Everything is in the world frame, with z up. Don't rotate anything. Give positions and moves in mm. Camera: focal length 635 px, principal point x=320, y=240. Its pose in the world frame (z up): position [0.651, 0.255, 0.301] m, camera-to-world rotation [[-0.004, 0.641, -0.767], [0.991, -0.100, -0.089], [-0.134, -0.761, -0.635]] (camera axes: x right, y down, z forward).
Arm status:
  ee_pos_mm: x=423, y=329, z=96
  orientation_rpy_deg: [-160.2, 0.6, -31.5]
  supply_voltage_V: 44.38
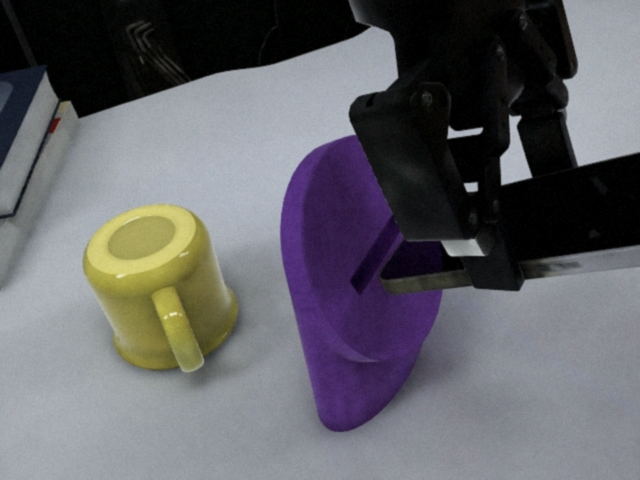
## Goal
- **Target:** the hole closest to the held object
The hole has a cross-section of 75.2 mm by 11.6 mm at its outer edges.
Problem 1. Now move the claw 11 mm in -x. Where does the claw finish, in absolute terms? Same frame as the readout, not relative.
x=412, y=329, z=96
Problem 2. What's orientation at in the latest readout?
[-160.2, 0.6, -31.5]
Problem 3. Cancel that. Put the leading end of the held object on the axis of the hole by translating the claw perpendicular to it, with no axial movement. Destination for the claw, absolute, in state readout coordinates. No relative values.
x=415, y=334, z=94
